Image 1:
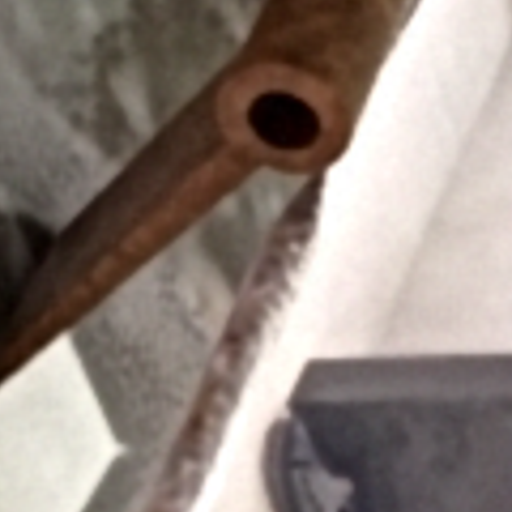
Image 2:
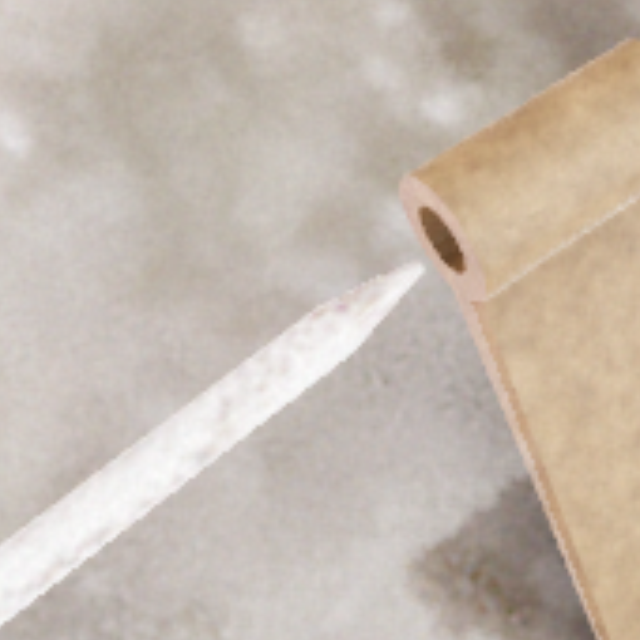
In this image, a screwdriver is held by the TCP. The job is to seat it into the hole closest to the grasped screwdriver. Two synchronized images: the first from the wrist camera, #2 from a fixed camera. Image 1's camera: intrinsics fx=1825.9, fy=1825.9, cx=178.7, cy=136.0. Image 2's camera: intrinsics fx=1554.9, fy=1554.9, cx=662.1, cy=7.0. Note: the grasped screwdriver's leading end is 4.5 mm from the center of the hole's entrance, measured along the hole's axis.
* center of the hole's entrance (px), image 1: (283, 121)
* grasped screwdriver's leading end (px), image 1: (322, 171)
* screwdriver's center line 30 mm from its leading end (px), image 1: (209, 425)
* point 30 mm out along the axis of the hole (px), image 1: (177, 349)
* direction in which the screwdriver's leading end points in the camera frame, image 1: [0.36, -0.68, 0.64]
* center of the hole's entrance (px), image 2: (441, 239)
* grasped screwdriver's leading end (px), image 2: (420, 265)
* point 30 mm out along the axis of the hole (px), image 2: (143, 431)
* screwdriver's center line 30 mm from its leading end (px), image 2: (117, 493)
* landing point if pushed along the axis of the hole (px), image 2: (461, 238)
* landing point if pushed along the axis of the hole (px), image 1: (335, 140)
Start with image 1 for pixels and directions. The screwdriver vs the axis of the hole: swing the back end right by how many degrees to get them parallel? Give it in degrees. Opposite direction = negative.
0
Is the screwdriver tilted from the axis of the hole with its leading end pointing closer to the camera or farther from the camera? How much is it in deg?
closer, 4 degrees
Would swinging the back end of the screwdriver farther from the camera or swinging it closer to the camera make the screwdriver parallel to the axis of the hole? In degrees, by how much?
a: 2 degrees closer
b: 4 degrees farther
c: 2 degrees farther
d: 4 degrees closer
d
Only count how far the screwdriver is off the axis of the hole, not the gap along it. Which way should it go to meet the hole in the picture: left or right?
Left
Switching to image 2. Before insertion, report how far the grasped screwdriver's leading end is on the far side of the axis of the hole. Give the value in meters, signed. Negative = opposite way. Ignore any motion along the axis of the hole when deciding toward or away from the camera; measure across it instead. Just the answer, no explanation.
-0.0052
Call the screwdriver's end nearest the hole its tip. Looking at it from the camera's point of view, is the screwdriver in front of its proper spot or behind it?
front
